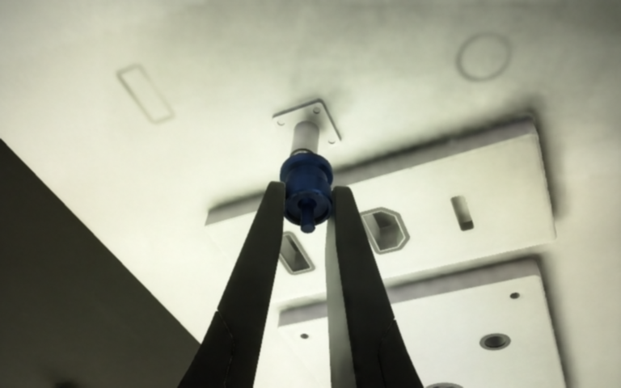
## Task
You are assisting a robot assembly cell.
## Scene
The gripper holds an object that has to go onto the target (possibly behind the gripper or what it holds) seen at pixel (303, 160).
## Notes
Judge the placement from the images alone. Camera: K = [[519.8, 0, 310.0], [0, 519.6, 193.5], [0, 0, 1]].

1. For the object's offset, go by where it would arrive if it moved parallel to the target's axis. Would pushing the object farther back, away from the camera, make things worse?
No
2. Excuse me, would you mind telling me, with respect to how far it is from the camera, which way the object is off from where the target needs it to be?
Too near the camera
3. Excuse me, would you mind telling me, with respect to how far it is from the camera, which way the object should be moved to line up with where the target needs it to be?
Farther from the camera
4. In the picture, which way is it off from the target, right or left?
right
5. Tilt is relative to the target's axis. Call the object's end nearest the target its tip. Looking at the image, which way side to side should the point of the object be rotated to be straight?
Right
